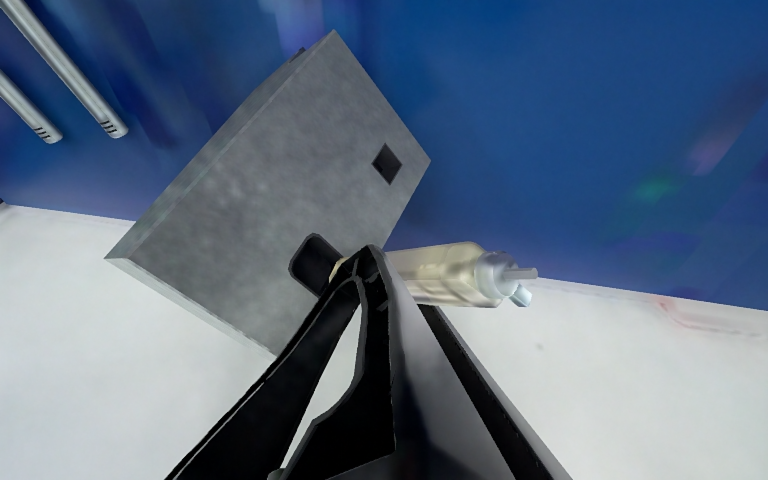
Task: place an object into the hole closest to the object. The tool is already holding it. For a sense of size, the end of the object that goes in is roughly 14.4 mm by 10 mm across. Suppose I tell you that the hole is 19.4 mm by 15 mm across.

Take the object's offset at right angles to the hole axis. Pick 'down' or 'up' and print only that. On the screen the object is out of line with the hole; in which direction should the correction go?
up
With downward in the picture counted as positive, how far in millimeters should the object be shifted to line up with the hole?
-3.3 mm
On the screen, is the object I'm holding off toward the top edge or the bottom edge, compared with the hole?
bottom
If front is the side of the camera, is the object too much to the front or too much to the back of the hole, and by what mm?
Too much to the back, 5.9 mm.
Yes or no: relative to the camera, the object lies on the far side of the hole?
Yes
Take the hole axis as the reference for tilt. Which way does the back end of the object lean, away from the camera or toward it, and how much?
Toward the camera, 6 degrees.
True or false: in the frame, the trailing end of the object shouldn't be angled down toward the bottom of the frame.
False
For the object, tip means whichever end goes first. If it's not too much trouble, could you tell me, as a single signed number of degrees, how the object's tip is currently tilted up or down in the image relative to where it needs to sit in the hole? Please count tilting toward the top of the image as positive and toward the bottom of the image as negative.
-3°
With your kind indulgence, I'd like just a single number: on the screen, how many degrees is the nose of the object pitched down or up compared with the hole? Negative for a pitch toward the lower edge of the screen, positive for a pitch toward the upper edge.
-3°
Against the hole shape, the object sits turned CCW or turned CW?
CCW
